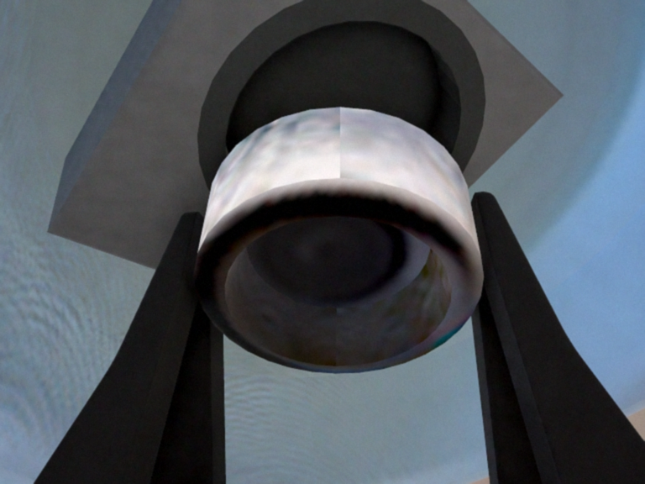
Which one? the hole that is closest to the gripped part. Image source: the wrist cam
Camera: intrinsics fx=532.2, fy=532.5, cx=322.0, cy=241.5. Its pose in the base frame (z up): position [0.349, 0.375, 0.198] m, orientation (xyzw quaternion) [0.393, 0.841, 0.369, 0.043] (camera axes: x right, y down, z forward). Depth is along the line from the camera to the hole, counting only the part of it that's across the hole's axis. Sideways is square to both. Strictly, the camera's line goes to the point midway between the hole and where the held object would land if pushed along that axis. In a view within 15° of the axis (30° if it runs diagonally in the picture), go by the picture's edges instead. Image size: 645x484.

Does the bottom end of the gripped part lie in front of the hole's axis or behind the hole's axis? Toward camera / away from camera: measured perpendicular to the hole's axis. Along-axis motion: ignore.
behind
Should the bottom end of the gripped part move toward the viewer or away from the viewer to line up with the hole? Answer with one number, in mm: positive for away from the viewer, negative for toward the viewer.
-4.4
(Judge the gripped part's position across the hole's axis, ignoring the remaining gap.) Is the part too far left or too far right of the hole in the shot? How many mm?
Left, 8.9 mm
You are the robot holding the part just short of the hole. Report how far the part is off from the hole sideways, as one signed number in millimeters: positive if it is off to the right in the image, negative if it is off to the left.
-8.9 mm
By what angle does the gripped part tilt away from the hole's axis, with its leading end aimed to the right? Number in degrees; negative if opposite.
14
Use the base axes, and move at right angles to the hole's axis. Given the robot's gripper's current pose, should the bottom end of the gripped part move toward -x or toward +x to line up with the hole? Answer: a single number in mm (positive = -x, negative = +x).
9.9
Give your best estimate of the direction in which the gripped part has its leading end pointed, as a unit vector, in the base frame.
[-0.19, 0.16, -0.97]
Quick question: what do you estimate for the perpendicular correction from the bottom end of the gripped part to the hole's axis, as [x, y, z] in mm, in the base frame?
[-9.9, -0.2, 0.0]
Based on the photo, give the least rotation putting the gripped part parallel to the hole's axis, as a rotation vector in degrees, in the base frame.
[-9, -11, 0]
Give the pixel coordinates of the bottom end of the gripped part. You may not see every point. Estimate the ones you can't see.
(338, 223)
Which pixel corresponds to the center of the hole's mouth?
(347, 143)
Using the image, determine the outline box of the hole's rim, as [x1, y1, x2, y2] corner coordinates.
[226, 20, 461, 234]
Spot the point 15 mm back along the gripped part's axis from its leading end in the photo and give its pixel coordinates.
(337, 274)
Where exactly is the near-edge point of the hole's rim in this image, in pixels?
(303, 33)
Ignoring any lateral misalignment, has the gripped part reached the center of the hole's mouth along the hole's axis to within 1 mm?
no
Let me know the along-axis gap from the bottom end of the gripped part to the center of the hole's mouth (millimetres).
19.7 mm
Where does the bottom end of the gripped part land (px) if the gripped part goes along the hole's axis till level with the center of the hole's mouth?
(318, 172)
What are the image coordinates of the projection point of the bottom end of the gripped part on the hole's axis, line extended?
(370, 193)
